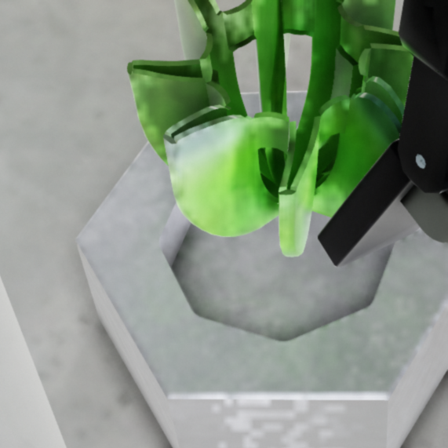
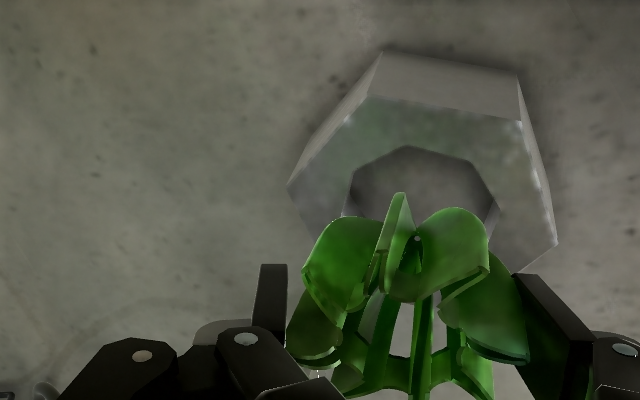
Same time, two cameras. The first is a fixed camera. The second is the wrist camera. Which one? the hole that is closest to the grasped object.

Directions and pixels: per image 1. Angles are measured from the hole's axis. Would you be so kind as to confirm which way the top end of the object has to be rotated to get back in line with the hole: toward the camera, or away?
Toward

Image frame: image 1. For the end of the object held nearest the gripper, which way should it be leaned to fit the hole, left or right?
left

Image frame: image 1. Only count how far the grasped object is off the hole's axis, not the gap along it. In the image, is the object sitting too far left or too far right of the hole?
Right

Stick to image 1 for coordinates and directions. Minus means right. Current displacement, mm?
-2.6 mm

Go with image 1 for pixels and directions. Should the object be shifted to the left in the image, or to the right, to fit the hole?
It should be shifted to the left.
